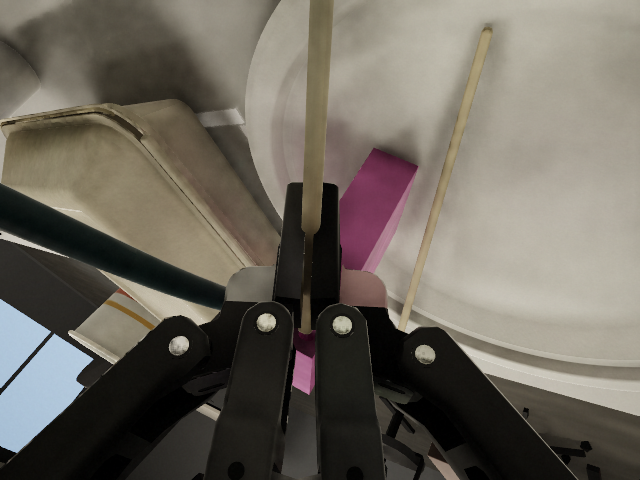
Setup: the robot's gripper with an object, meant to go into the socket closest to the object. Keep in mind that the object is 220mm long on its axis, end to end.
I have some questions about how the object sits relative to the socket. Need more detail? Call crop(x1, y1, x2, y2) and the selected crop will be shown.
crop(240, 270, 340, 370)
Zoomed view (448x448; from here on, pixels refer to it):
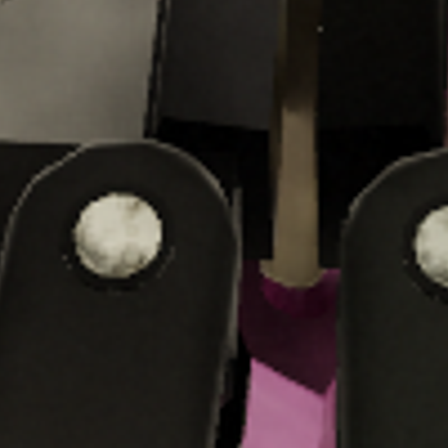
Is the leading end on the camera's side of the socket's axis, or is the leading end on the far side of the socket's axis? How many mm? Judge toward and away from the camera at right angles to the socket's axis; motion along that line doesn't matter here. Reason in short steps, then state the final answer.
Leading end at (295, 266), socket at (302, 280)
Gap along the axis ≈ 1.3 mm
Pushed straight in, it lands at (295, 272)
Its miss has a component of 7.9 px away from the camera
Scale that way ≈ 13.22 px/mm
Offset = 7.9 / 13.22 = 0.6 mm
So: Far side, 0.6 mm
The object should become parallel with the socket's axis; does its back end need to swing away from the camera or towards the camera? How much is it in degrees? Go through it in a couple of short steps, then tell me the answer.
Leading end at (295, 266)
10 mm back along its center line: (299, 171)
If it were straight, that would be at (296, 215)
The difference has a component of 47.7 px away from the camera
At about 13.72 px/mm, that's 47.7 / 13.72 = 3.5 mm
Its back end leans asin(3.5 / 10) = 20° that way, so its leading end points towards the camera
So: Towards, 20°
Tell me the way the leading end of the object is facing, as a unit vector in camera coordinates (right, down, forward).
[-0.05, 0.78, 0.62]
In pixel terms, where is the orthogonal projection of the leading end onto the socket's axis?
(303, 274)
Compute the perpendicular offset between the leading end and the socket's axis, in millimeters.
0.8 mm
